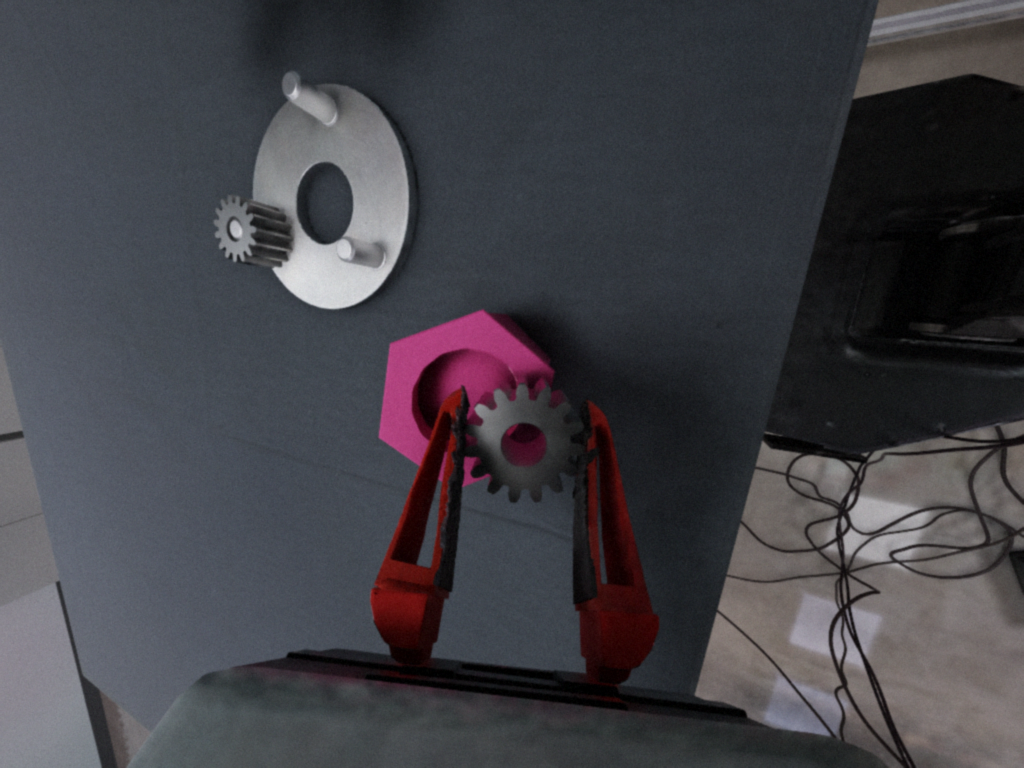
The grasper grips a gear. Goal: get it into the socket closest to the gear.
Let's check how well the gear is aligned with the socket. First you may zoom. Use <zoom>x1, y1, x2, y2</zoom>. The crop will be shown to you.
<zoom>310, 210, 680, 580</zoom>
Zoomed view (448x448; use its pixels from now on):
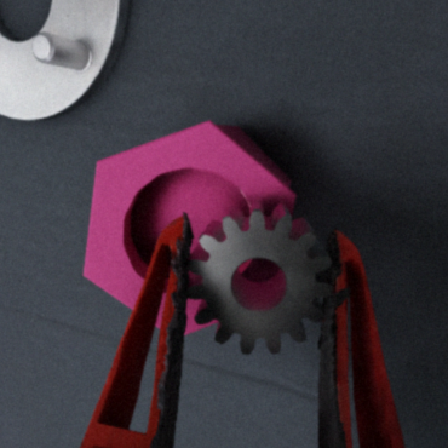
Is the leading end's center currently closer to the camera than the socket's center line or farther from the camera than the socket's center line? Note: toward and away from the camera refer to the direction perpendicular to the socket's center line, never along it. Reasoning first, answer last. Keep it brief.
Leading end at x=258, y=260, socket at x=191, y=234
Gap along the axis ≈ 8.2 mm
Pushed straight in, it lands at x=255, y=254
Its miss has a component of 36.0 px farther from the camera
Scale that way ≈ 2.71 px/mm
Offset = 36.0 / 2.71 = 13.3 mm
Answer: Farther
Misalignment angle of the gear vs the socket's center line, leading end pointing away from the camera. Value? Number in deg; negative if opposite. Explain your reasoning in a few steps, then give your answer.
Leading end at x=258, y=260
20 mm back along its center line: x=258, y=278
If it were straight, that would be at x=269, y=280
The difference has a component of 4.5 px closer to the camera
At about 3.23 px/mm, that's 4.5 / 3.23 = 1.4 mm
Its back end leans asin(1.4 / 20) = 4° that way, so its leading end points farther from the camera
Answer: 4
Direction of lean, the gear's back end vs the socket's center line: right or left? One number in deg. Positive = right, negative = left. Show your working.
Leading end at x=258, y=260
20 mm back along its center line: x=258, y=278
If it were straight, that would be at x=269, y=280
The difference has a component of 9.6 px left
At about 3.41 px/mm, that's 9.6 / 3.41 = 2.8 mm
Its back end leans asin(2.8 / 20) = 8° that way, so its leading end points right
Answer: -8
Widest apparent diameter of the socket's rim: 134 px
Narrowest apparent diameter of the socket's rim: 129 px
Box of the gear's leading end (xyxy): [197, 199, 320, 319]
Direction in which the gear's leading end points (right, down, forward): [0.03, -0.14, 0.99]
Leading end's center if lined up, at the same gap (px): x=191, y=240
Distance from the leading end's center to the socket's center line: 24.0 mm
